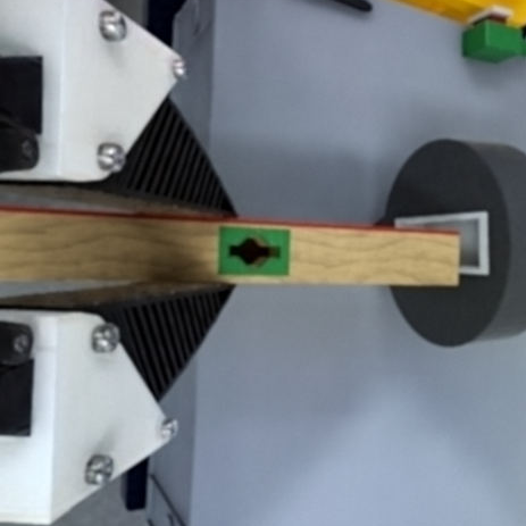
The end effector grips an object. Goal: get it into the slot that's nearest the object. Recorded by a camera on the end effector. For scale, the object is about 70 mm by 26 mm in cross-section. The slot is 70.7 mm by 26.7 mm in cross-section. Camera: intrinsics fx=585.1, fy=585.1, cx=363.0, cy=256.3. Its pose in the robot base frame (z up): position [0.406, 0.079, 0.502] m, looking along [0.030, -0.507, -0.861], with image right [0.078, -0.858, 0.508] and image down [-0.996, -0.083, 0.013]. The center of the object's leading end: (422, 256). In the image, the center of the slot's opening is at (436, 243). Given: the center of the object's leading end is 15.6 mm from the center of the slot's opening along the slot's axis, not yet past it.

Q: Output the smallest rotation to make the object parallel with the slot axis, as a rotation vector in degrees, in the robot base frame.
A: [6, 1, 4]
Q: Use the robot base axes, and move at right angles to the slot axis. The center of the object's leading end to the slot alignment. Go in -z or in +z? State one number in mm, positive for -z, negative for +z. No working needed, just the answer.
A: +7
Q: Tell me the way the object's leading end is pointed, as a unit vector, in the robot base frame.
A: [0.06, -0.99, 0.10]
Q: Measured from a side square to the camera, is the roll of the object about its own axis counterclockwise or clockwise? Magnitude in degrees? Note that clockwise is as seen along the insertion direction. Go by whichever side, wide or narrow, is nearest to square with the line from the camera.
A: 0 degrees
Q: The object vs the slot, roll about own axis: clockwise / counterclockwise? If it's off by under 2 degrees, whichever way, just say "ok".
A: ok
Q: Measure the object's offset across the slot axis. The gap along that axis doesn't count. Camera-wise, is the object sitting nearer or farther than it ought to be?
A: nearer
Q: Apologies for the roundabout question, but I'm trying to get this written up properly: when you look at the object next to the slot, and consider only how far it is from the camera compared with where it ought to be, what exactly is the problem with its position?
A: It's too close to the camera
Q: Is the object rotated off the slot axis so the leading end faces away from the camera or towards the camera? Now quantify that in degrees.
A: towards, 6 degrees
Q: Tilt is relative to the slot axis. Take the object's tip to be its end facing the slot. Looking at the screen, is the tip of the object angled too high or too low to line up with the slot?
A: Too low
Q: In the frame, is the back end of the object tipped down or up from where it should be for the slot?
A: up
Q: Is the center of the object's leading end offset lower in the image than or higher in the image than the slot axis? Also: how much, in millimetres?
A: lower, 7 mm
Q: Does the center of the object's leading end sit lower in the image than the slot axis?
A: yes
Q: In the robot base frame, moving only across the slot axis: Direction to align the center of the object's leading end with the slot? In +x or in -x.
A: +x
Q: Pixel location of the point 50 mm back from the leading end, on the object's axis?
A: (336, 253)
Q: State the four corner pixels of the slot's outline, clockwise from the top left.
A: (400, 222), (478, 217), (480, 269), (401, 265)
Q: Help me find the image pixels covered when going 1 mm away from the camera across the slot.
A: 1.1
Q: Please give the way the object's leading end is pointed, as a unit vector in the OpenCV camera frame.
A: [0.91, 0.03, 0.42]
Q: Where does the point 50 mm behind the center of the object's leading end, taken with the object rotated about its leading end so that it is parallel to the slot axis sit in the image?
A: (340, 260)
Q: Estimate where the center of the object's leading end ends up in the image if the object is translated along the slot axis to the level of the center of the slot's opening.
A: (445, 255)
